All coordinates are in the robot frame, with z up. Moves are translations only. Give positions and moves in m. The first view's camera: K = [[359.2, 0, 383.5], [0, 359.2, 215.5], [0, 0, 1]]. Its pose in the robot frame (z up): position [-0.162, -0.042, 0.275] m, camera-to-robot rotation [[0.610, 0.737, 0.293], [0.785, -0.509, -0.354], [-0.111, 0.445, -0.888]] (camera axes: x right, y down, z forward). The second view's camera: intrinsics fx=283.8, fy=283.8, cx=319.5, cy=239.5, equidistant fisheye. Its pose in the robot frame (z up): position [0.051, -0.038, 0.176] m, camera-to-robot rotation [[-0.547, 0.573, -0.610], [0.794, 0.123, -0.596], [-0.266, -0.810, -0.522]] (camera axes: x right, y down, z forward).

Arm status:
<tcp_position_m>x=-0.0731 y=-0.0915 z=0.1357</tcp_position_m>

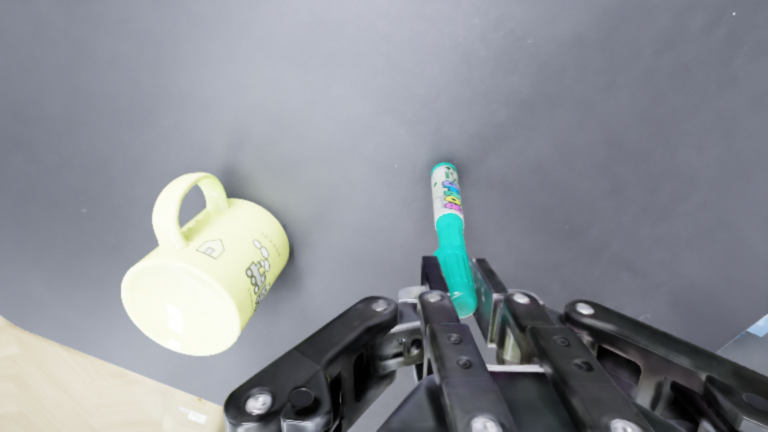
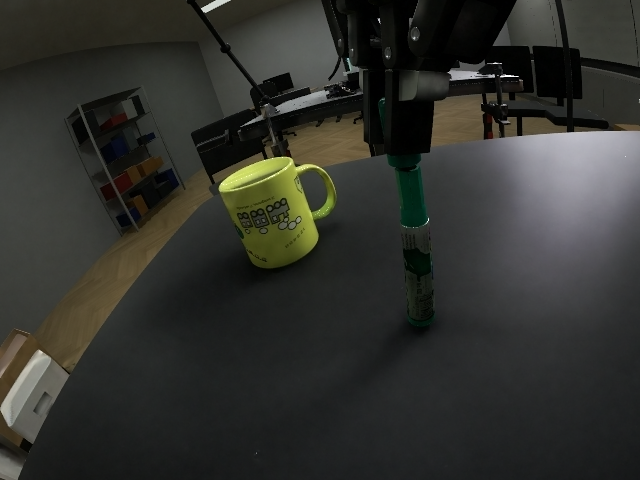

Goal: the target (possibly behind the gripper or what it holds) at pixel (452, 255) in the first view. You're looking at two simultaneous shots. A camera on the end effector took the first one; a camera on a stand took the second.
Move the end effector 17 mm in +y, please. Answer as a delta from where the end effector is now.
x=0.0000 y=0.0170 z=0.0000
